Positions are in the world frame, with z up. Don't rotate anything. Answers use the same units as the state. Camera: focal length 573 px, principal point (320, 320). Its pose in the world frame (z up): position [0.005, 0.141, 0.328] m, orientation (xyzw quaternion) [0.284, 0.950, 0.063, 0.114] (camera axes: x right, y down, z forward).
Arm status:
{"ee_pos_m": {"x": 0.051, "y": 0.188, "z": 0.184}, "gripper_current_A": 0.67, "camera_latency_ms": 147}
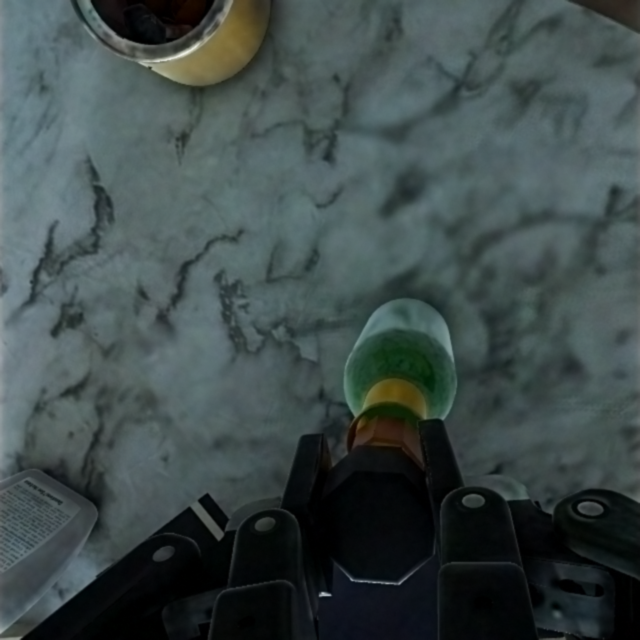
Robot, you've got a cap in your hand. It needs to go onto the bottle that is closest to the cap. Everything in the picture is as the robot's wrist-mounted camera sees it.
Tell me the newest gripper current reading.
0.67 A
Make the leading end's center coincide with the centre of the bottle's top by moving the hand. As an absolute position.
{"x": 0.052, "y": 0.191, "z": 0.166}
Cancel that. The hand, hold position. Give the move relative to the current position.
{"x": 0.000, "y": 0.000, "z": 0.000}
